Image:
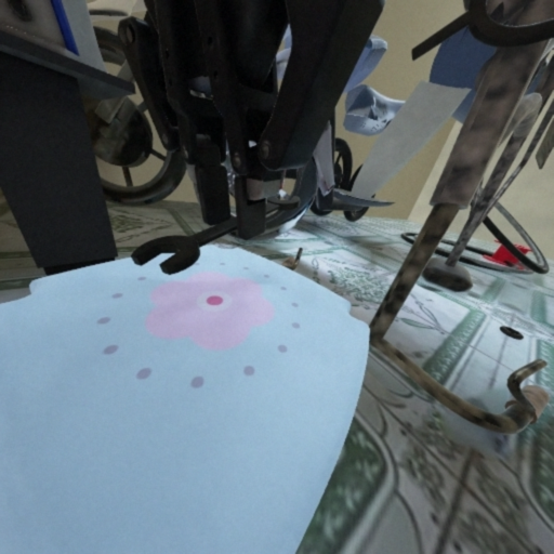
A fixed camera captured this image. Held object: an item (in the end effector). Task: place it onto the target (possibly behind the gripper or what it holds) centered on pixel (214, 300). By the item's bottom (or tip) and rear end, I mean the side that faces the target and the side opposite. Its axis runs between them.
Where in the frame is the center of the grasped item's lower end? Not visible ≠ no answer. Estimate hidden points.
(238, 225)

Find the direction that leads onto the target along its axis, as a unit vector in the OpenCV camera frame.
[-0.18, 0.87, 0.47]

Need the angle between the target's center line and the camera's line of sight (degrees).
53°

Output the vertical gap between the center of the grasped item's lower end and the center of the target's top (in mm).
49.4 mm

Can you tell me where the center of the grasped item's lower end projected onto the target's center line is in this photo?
(216, 234)

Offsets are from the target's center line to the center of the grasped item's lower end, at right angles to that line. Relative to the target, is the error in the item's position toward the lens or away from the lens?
Away from the lens

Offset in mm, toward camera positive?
-29.0 mm

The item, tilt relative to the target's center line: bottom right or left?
right

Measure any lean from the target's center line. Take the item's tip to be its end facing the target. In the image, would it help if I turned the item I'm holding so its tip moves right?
No

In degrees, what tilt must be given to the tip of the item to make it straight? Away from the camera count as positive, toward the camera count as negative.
-9°

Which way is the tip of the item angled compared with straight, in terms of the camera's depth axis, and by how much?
Away from the camera, 9°

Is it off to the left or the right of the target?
right

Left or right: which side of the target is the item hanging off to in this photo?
right
